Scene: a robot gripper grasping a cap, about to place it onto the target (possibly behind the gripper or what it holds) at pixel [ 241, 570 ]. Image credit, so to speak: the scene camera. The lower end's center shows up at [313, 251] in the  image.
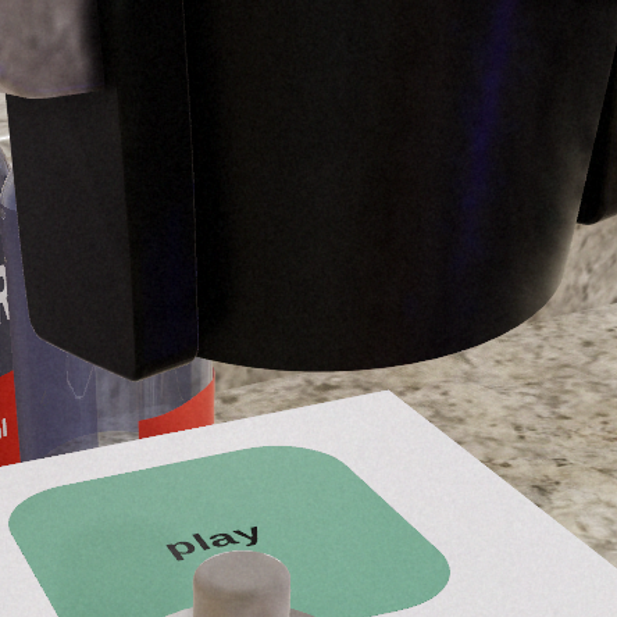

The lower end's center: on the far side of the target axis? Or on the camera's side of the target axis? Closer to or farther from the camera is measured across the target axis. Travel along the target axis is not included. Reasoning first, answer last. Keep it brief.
Lower end at [313, 251], target at [241, 570]
Gap along the axis ≈ 38.1 mm
Pushed straight on, it lands at [297, 554]
Its miss has a component of 16.7 px away from the camera
Scale that way ≈ 4.07 px/mm
Offset = 16.7 / 4.07 = 4.1 mm
So: Far side
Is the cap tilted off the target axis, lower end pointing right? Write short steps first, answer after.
Lower end at [313, 251]
20 mm back along its center line: [330, 61]
If it were straight, that would be at [323, 54]
The difference has a component of 7.2 px right
At about 10.35 px/mm, that's 7.2 / 10.35 = 0.7 mm
Its back end leans asin(0.7 / 20) = 2° that way, so its lower end points left
So: No
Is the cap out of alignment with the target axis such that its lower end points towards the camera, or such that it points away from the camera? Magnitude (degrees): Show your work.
Lower end at [313, 251]
20 mm back along its center line: [330, 61]
If it were straight, that would be at [323, 54]
The difference has a component of 5.8 px towards the camera
At about 2.27 px/mm, that's 5.8 / 2.27 = 2.6 mm
Its back end leans asin(2.6 / 20) = 7° that way, so its lower end points away from the camera
So: Away, 7°
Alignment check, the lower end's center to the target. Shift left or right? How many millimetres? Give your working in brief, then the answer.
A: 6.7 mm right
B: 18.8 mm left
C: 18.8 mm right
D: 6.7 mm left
Lower end at [313, 251], target at [241, 570]
Gap along the axis ≈ 38.1 mm
Pushed straight on, it lands at [297, 554]
Its miss has a component of 55.4 px right
Scale that way ≈ 8.23 px/mm
Offset = 55.4 / 8.23 = 6.7 mm
So: D
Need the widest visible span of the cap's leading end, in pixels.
486 px
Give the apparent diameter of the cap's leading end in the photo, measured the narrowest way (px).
218 px
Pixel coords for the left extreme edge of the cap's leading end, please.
[79, 253]
